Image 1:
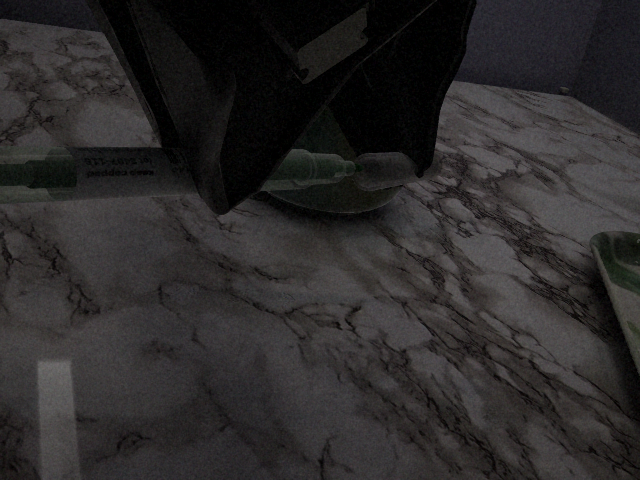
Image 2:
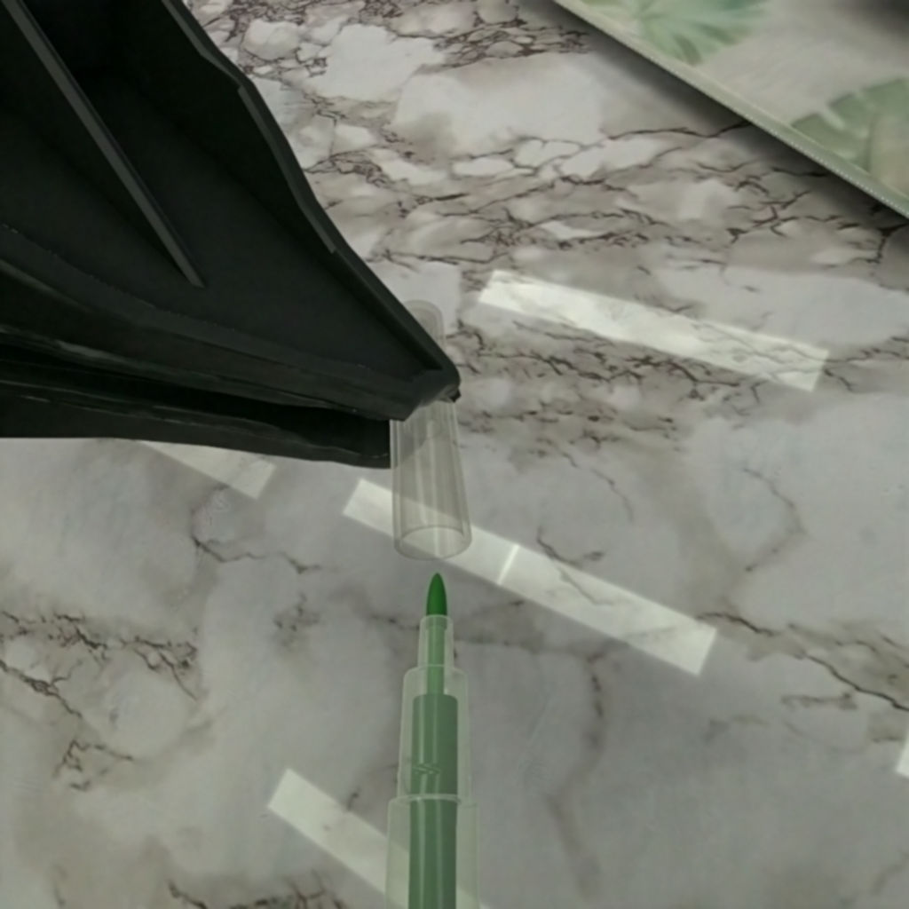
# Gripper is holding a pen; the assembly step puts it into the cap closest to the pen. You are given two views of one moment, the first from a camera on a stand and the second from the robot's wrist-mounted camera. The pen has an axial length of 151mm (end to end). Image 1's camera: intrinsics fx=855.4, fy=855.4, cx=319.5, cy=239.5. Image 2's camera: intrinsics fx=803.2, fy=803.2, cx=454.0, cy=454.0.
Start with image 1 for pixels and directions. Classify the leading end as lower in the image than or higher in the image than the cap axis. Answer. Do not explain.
Higher
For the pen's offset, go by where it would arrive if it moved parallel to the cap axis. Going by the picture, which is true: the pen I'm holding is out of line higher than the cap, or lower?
higher
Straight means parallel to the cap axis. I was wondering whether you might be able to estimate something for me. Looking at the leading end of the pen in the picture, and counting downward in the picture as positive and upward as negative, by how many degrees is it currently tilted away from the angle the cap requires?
+3°
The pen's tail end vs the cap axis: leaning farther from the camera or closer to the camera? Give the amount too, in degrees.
4° farther
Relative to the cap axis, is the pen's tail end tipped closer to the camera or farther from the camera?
Farther
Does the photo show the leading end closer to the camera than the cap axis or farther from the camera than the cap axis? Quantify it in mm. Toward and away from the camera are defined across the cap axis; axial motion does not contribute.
2 mm closer
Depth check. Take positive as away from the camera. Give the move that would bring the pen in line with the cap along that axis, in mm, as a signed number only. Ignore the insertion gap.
+2
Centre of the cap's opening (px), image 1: (367, 172)
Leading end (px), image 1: (363, 167)
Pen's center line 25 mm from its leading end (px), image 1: (306, 169)
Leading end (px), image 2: (437, 572)
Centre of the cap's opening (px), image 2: (432, 543)
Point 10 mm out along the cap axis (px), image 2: (438, 614)
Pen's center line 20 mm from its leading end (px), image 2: (434, 735)
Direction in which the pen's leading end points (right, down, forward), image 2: [0.00, -0.84, 0.54]
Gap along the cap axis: 5 mm
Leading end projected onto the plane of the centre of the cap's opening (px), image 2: (434, 535)
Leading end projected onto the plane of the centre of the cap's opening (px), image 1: (372, 166)
